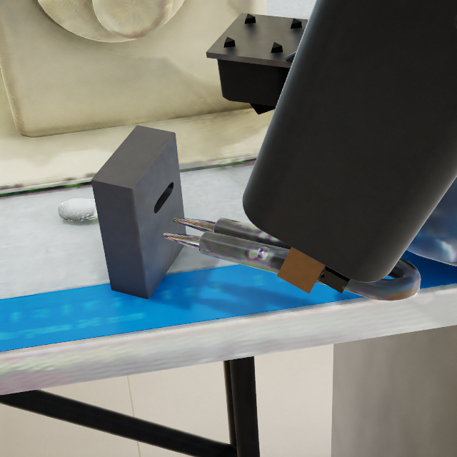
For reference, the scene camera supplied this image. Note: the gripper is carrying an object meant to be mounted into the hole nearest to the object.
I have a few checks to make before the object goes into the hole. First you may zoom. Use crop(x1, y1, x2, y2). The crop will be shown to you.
crop(100, 150, 300, 350)
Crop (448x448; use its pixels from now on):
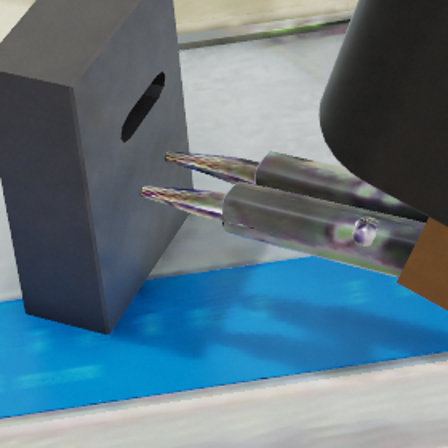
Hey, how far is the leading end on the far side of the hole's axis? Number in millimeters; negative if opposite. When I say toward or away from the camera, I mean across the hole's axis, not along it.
-5.1
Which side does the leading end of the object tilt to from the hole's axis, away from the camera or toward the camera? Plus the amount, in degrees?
0°
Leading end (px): (154, 172)
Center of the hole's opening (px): (143, 106)
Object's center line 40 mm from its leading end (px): (368, 223)
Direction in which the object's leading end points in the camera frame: [-0.92, -0.22, 0.32]
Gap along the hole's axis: 6.8 mm
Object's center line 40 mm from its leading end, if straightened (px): (368, 222)
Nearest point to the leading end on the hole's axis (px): (178, 114)
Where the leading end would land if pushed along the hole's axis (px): (118, 164)
